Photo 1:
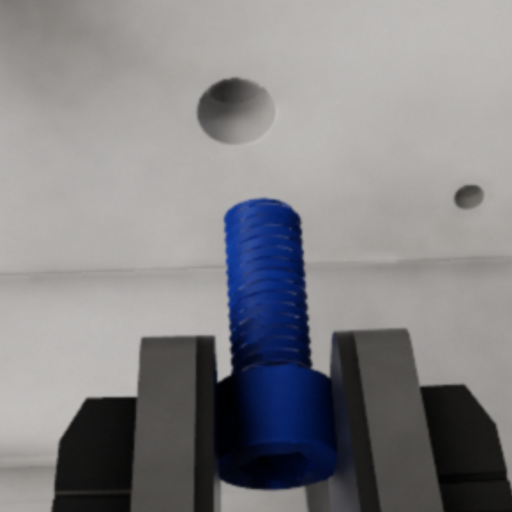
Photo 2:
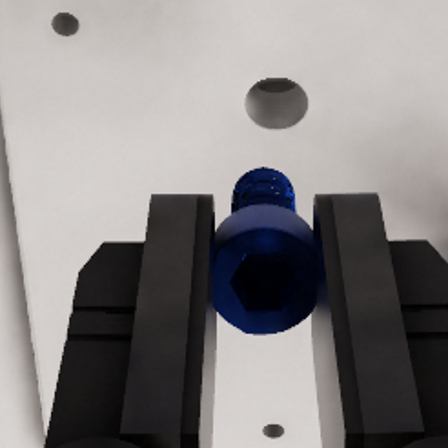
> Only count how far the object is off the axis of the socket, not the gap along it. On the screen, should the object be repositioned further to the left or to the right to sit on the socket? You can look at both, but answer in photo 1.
It should be repositioned further to the left.
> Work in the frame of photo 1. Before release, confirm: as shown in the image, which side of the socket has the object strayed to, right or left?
Right
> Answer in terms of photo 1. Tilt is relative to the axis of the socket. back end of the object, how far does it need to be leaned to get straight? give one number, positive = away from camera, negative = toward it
-20°
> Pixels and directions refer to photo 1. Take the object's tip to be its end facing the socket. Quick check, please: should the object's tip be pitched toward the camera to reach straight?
No
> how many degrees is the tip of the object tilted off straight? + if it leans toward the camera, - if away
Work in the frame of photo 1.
+20°
